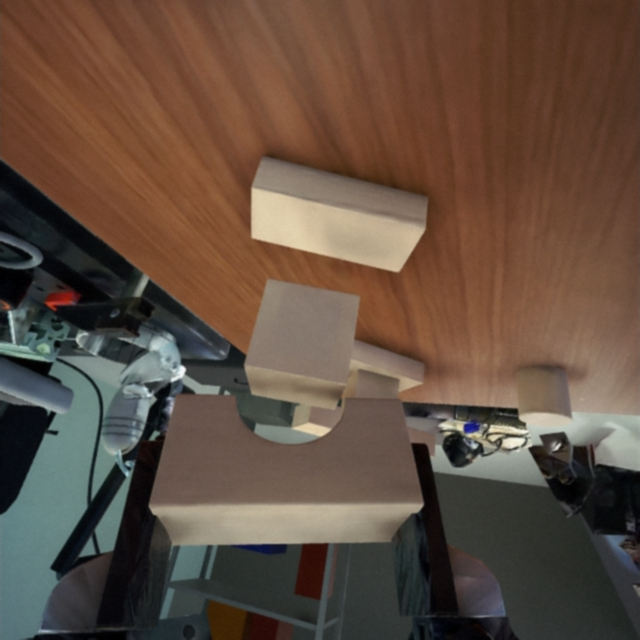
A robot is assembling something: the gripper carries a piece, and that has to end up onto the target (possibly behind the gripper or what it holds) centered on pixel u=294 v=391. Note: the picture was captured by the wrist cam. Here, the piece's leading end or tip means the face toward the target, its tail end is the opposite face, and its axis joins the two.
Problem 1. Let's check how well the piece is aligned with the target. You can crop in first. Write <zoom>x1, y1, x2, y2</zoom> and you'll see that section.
<zoom>110, 250, 500, 640</zoom>
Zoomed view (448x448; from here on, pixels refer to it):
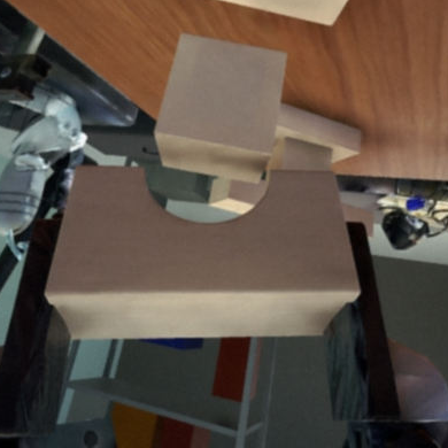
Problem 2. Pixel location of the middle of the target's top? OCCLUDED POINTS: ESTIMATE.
(211, 162)
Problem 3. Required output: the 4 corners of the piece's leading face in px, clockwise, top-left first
(74, 163), (335, 169), (310, 225), (91, 223)
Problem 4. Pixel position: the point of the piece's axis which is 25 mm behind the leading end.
(204, 300)
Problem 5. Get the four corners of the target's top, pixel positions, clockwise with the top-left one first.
(151, 132), (274, 156), (259, 185), (161, 166)
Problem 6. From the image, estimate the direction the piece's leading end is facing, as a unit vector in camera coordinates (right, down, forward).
[-0.04, -0.72, 0.69]
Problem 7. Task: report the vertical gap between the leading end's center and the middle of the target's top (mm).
10 mm
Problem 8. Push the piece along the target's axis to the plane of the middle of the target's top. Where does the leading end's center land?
(213, 162)
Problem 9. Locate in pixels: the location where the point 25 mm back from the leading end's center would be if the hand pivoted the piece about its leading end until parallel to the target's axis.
(184, 305)
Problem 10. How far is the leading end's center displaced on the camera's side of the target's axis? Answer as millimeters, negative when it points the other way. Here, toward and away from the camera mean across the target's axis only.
0
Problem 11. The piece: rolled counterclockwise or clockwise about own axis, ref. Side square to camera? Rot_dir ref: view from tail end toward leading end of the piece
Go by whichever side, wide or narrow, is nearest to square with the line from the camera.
clockwise
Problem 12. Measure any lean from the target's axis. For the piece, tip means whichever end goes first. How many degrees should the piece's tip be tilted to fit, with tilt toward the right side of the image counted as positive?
9.7°
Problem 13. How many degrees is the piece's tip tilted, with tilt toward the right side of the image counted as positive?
-9.7°
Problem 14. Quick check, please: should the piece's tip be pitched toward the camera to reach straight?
Yes
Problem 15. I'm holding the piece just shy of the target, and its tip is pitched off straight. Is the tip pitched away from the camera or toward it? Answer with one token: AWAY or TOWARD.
AWAY
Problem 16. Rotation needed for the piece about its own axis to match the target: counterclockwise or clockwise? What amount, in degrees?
counterclockwise, 0.1°
